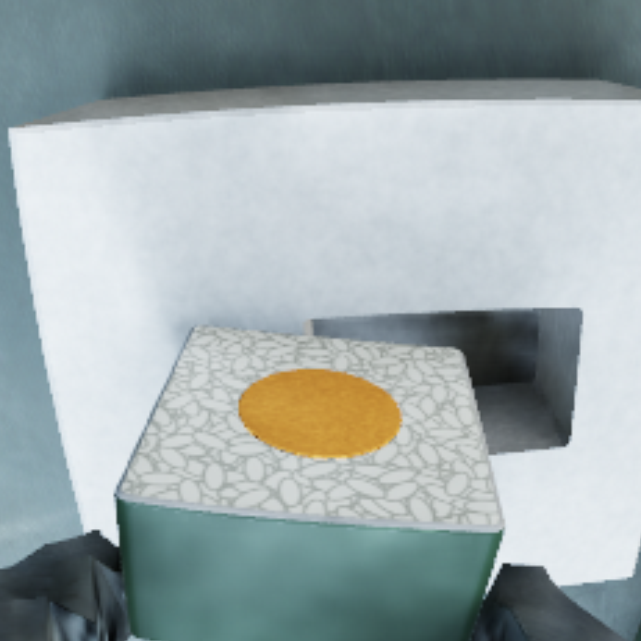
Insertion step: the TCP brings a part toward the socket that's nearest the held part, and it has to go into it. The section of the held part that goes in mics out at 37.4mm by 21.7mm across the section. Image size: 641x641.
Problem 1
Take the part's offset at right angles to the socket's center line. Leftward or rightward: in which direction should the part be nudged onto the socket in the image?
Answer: Rightward

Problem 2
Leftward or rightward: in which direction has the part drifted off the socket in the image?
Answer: Leftward

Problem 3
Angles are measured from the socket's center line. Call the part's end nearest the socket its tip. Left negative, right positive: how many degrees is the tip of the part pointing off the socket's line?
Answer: 2°

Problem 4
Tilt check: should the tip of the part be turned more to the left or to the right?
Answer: left

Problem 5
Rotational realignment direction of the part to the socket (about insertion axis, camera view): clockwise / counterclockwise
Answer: counterclockwise

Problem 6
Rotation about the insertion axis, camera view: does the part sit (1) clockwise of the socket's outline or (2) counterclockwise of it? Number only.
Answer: 1

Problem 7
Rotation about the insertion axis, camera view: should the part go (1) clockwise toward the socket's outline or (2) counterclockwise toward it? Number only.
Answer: 2

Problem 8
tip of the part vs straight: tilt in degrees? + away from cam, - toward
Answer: -4°

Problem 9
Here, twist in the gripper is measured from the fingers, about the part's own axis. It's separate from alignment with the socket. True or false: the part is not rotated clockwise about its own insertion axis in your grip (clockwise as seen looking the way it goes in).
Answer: True

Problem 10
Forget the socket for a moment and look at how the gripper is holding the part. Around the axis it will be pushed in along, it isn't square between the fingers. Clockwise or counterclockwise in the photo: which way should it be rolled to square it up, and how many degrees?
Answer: clockwise, 2 degrees

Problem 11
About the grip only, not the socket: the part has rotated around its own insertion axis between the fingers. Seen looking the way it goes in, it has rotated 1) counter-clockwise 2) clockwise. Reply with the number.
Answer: 1
